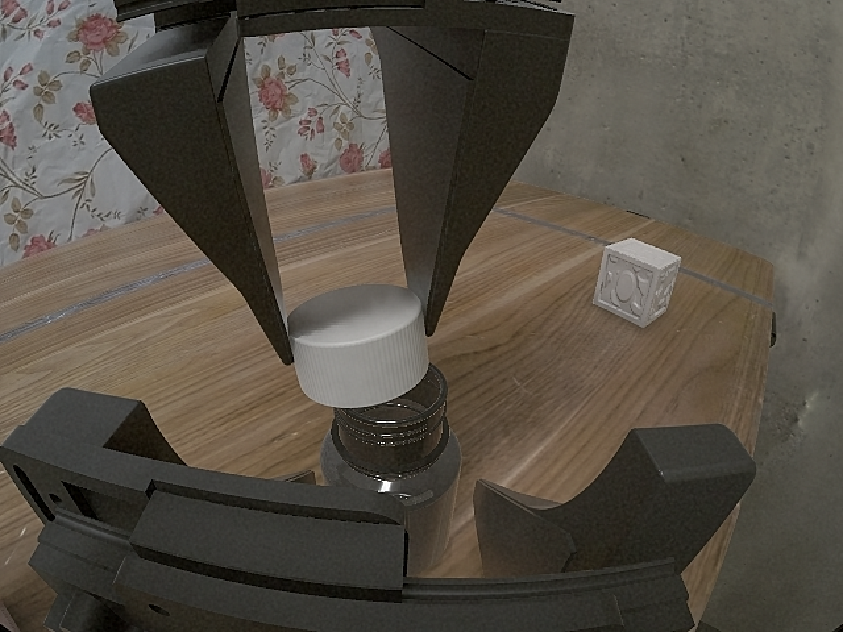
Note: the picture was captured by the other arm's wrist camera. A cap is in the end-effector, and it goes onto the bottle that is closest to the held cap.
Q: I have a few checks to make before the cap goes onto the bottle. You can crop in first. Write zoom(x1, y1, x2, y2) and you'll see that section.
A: zoom(170, 220, 450, 500)
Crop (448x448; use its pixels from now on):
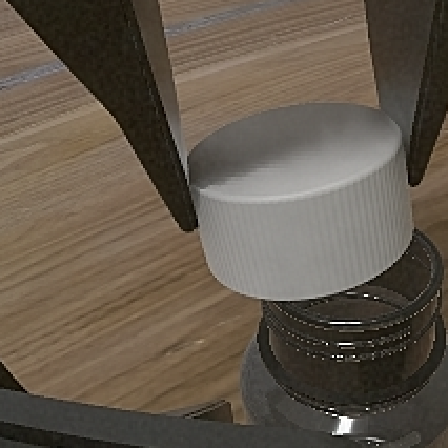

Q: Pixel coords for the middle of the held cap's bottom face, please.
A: (309, 236)

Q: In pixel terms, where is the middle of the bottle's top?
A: (351, 260)

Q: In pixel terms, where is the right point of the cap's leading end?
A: (413, 222)

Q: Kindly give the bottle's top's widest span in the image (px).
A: 185

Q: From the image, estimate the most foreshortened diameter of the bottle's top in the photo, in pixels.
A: 115

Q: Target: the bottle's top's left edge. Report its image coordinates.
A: (257, 262)

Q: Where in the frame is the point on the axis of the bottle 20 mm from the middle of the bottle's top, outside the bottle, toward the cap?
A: (351, 163)

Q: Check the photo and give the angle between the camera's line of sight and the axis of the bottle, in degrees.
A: 52

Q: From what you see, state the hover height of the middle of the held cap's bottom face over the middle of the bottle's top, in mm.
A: 4

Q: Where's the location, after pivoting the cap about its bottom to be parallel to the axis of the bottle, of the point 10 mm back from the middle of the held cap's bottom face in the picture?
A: (307, 189)

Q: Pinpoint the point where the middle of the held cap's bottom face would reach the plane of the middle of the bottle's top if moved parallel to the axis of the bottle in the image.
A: (309, 253)

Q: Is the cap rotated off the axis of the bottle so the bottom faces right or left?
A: Right

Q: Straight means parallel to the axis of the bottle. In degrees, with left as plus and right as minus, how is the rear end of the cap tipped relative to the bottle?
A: +8°

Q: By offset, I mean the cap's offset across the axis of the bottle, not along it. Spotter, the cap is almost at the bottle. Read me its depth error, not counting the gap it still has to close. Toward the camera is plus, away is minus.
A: -3 mm

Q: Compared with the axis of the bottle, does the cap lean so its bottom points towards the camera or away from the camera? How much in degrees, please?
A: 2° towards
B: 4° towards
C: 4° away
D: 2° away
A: B
